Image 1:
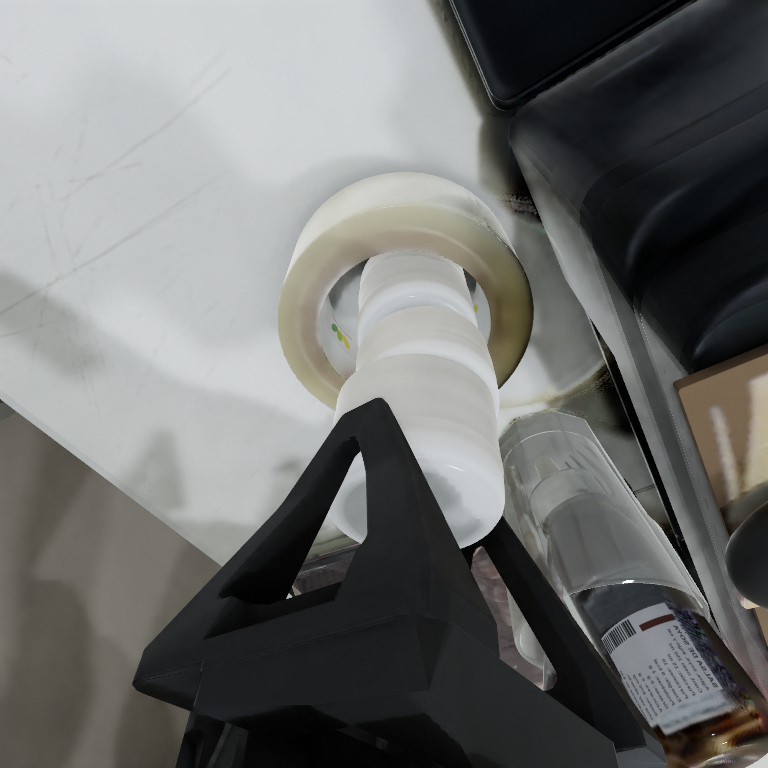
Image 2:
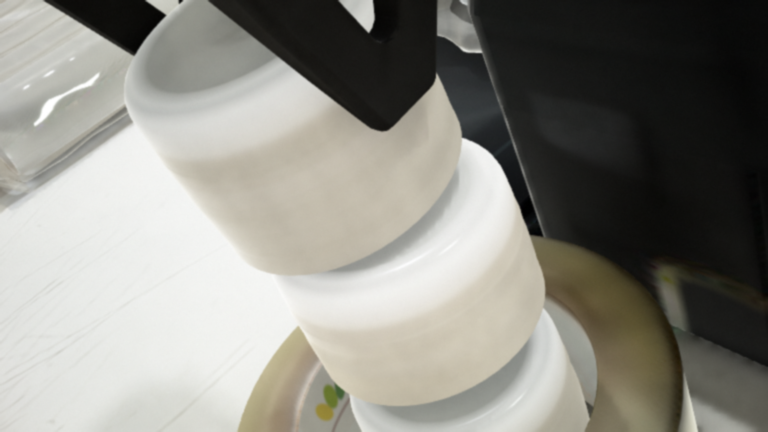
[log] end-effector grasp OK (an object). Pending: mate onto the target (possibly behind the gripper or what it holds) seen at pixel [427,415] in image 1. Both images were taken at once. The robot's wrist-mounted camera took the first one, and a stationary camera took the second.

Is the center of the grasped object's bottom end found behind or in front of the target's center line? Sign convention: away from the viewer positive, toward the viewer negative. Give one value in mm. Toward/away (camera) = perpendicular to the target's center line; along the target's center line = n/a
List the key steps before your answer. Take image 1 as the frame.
Image 1: leading end at (415, 413), target at (427, 415)
Image 2: leading end at (339, 173), target at (377, 202)
Let g be the gap along the axis, d the offset away from image 1's camera, and s the offset to the right in image 1
s ≈ -4.4 mm
In image 1 it looks -1.2 mm out along the axis: 0.65 g + 0.76 d + 0.01 s = -1.2
In image 2 it looks 8.9 mm out along the axis: 0.84 g - 0.54 d + 0.01 s = 8.9
Solving: g = 6.2 mm, d = -6.9 mm
Final answer: -6.9

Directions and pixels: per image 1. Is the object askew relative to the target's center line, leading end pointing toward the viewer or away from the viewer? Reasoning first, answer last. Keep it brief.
If it were straight, the object would be seen about 40° from end-on
It's seen about 47° from end-on
Its tail end leans 47 - 40 = 7° away from the viewer, so its leading end points toward the viewer
Final answer: toward

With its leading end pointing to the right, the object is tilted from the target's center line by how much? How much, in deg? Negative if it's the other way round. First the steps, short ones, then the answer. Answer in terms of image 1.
Leading end at (415, 413)
10 mm back along its center line: (414, 435)
If it were straight, that would be at (416, 433)
The difference has a component of 2.2 px to the left
At about 3.07 px/mm, that's 2.2 / 3.07 = 0.7 mm
Its tail end leans asin(0.7 / 10) = 4° that way, so its leading end points to the right
Final answer: 4

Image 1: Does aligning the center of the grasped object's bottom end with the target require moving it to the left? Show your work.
Leading end at (415, 413), target at (427, 415)
Gap along the axis ≈ 6.2 mm
Pushed straight on, it lands at (414, 401)
Its miss has a component of 12.4 px to the left
Scale that way ≈ 2.83 px/mm
Offset = 12.4 / 2.83 = 4.4 mm
Final answer: no

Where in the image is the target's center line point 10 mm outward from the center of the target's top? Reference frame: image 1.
(429, 434)

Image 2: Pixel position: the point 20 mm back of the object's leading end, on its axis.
(294, 100)

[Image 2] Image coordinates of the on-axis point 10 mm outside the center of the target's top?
(359, 164)

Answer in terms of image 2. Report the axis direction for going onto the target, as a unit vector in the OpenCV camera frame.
[0.36, 0.75, 0.56]

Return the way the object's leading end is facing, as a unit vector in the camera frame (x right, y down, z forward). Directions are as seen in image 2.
[0.39, 0.66, 0.64]

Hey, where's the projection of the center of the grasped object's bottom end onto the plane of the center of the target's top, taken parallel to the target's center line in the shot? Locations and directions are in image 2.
(351, 196)
